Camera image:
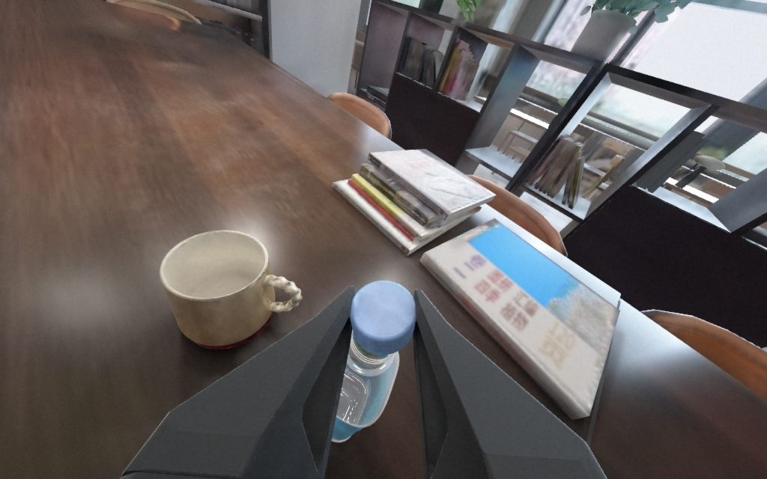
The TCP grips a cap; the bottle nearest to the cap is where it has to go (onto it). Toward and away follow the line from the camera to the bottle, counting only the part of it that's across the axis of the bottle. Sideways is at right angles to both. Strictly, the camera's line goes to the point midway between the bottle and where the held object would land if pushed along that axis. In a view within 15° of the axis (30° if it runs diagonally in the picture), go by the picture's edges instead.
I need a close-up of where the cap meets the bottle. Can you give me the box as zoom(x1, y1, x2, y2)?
zoom(320, 300, 420, 400)
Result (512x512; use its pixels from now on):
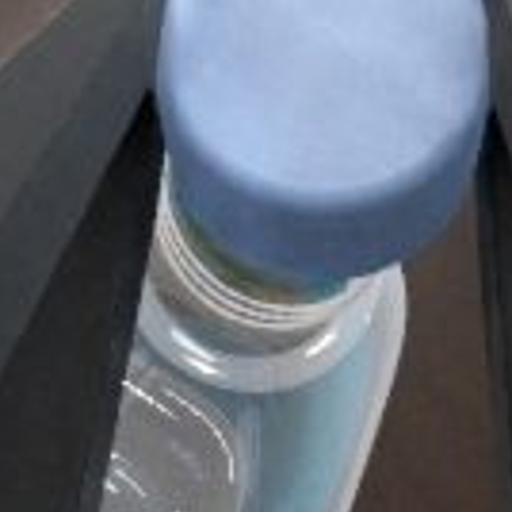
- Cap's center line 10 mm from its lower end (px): (323, 67)

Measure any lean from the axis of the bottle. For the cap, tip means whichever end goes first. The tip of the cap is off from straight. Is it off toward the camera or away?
away

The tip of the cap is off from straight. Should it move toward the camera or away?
toward
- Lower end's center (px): (322, 116)
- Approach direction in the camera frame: [-0.28, 0.71, 0.65]
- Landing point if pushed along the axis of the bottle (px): (288, 176)

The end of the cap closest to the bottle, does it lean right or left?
It leans right.

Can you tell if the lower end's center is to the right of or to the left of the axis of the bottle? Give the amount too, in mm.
Right, 0.4 mm
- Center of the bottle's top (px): (287, 170)
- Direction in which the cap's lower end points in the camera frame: [-0.01, 0.71, 0.70]
